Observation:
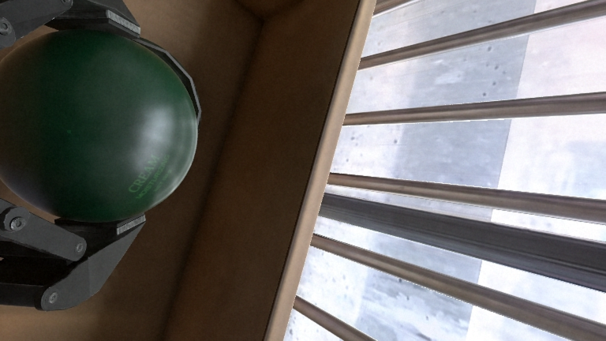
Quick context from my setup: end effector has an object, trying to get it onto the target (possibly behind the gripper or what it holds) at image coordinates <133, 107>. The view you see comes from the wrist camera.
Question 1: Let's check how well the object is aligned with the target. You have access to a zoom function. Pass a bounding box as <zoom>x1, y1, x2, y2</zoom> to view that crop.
<zoom>0, 0, 320, 320</zoom>
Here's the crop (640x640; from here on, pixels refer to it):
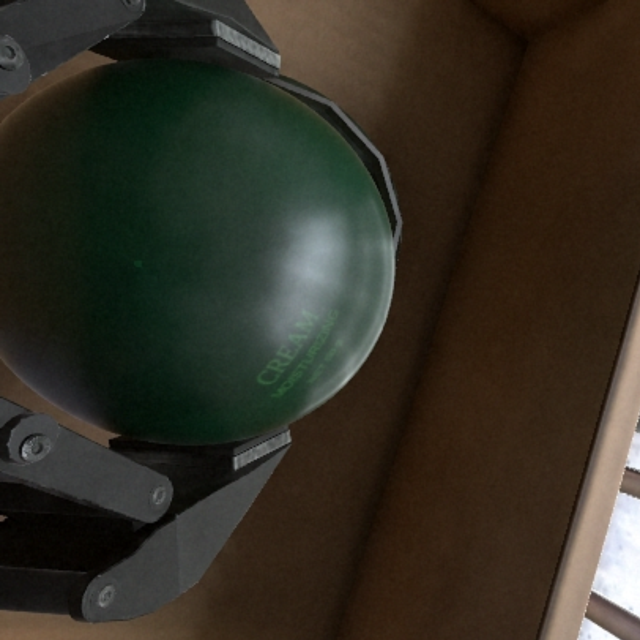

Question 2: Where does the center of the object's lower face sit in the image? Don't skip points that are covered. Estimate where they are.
(201, 258)

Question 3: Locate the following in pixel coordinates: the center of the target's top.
(265, 216)

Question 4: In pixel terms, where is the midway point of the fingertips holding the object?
(252, 254)

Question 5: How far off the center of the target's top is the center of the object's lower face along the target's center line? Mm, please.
Can't tell exactly when looking along the axis: probably 23 to 43 mm. A look from the side would help.

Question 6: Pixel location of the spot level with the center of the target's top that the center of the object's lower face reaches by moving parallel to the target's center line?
(185, 261)

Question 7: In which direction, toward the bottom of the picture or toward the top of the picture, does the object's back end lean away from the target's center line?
Down

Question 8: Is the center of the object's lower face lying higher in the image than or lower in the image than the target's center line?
Lower

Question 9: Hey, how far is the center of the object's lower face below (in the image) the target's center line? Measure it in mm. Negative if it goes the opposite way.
+12

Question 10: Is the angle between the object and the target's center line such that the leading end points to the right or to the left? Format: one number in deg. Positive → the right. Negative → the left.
+24

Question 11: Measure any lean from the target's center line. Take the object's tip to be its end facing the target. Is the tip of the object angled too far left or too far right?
Too far right
